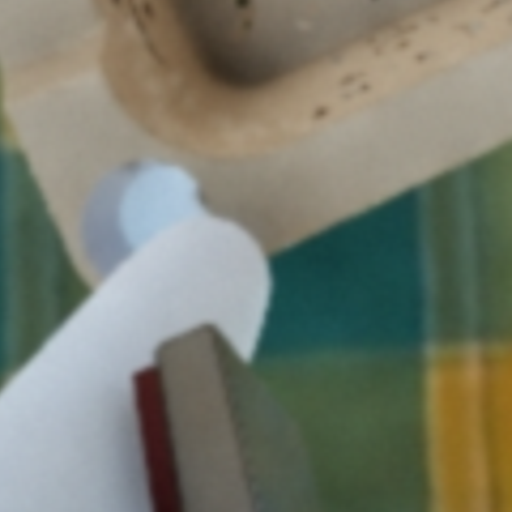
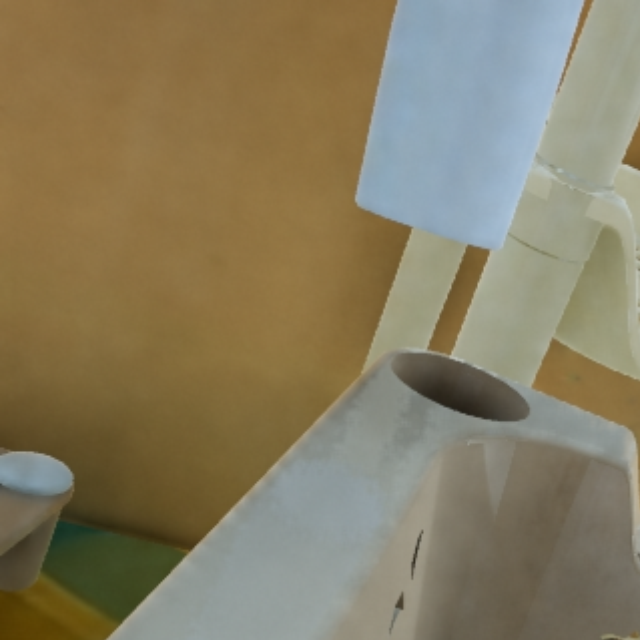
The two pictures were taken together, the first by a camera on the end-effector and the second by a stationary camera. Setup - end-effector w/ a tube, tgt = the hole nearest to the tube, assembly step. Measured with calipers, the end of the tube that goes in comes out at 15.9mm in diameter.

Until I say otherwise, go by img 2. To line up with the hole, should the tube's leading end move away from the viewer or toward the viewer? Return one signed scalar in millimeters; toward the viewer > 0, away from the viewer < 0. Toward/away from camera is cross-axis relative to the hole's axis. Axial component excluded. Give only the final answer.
-4.5
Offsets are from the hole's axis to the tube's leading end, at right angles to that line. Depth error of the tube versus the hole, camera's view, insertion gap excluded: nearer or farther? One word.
nearer
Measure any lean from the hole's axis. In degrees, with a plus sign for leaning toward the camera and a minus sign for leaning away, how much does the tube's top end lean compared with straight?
-10°
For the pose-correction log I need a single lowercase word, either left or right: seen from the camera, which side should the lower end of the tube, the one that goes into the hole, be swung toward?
left
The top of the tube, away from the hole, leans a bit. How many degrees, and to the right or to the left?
5° to the left
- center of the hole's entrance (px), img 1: [146, 225]
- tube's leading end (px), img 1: [205, 281]
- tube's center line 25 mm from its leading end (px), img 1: [165, 340]
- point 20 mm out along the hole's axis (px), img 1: [129, 234]
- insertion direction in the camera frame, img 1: [0.02, 0.15, 0.99]
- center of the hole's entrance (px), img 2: [461, 386]
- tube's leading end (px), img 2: [429, 227]
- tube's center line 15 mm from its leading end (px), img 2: [469, 84]
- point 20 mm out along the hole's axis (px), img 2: [525, 226]
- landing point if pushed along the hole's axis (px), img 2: [376, 370]
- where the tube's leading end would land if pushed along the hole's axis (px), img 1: [214, 270]
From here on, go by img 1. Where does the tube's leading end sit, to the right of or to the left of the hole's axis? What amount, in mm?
8.5 mm right
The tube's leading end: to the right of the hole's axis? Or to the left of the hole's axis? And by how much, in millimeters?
8.5 mm right
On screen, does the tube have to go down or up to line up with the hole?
Up
